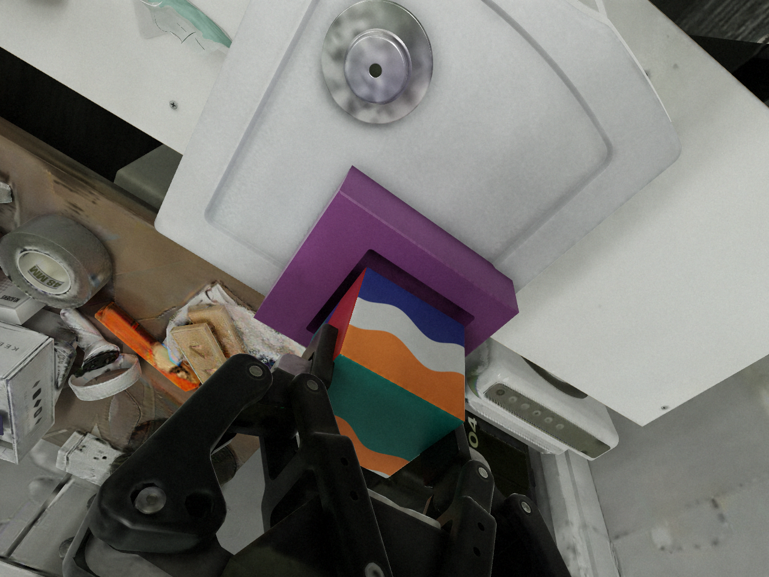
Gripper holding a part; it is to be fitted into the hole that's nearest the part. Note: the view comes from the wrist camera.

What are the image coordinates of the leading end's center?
(385, 330)
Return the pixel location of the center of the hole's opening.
(387, 323)
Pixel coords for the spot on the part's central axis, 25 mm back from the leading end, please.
(378, 367)
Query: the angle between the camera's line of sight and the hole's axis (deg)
40
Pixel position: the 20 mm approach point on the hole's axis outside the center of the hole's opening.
(382, 350)
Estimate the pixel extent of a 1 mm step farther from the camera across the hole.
1.5
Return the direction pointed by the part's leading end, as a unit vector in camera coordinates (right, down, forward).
[0.14, -0.59, 0.79]
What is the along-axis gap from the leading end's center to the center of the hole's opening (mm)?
1.8
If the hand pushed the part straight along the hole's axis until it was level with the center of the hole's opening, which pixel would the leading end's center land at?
(386, 328)
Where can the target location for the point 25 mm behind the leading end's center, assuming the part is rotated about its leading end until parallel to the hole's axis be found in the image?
(379, 366)
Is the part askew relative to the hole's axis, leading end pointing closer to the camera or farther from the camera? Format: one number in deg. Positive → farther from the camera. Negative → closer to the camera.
-1
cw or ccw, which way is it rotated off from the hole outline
ccw
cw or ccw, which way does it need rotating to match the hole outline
cw
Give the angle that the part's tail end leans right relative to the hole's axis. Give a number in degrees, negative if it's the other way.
-1
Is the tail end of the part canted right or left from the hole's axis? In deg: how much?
1° left
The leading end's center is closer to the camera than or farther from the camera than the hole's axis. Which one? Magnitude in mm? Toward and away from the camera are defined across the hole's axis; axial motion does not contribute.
3.4 mm farther
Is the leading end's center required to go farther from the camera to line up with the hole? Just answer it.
No
